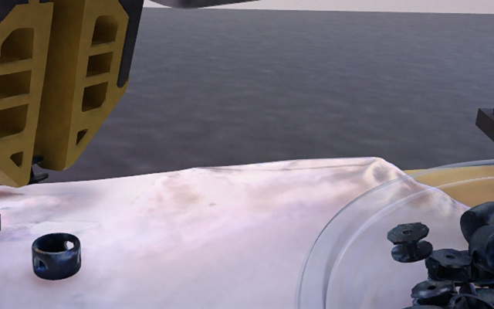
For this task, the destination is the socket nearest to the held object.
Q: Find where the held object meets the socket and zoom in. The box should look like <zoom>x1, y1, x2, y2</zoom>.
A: <zoom>0, 160, 120, 280</zoom>
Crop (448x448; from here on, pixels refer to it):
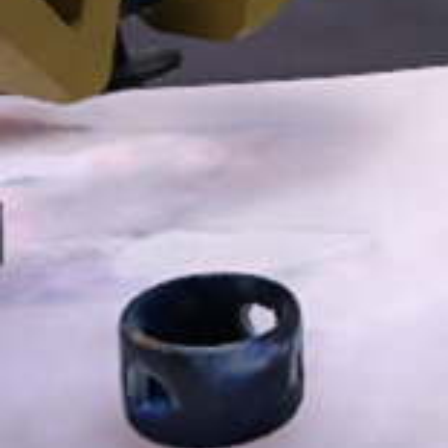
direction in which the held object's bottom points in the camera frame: [0.16, 0.96, 0.22]
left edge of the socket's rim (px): (133,317)
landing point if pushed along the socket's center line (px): (121,295)
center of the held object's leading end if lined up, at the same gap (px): (200,93)
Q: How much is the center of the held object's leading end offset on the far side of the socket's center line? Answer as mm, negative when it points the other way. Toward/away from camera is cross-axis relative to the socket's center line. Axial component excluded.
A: +4
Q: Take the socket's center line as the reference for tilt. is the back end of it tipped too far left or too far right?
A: left
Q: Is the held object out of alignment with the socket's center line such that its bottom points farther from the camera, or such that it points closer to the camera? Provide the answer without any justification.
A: closer
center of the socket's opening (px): (210,310)
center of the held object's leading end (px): (108,80)
